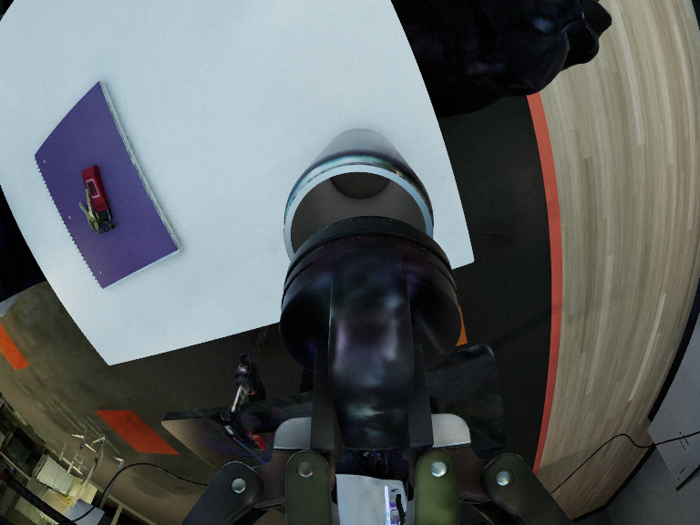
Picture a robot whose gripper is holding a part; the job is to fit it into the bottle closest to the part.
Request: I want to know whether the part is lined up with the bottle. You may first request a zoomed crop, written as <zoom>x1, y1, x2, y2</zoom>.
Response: <zoom>150, 70, 570, 490</zoom>
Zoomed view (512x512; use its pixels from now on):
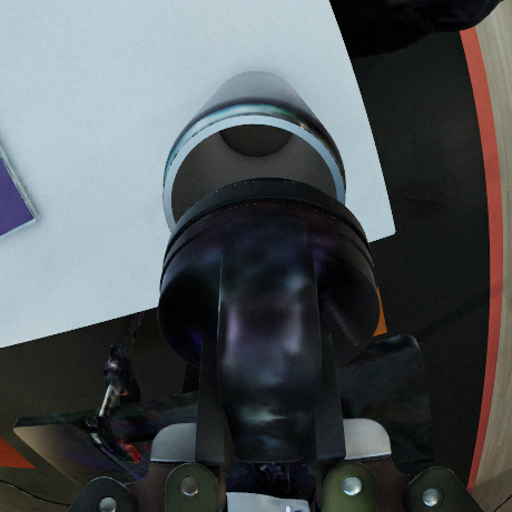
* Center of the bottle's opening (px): (254, 206)
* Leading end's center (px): (267, 253)
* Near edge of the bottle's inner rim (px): (252, 123)
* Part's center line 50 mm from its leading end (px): (269, 362)
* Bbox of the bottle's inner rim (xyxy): [171, 124, 337, 275]
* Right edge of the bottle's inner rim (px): (337, 205)
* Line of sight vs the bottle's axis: 23°
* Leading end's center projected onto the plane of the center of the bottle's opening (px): (266, 233)
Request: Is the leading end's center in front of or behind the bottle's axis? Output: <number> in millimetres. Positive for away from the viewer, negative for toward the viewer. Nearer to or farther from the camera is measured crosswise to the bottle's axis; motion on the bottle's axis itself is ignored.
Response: +12.8
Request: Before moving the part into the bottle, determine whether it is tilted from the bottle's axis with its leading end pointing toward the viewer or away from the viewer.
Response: Toward
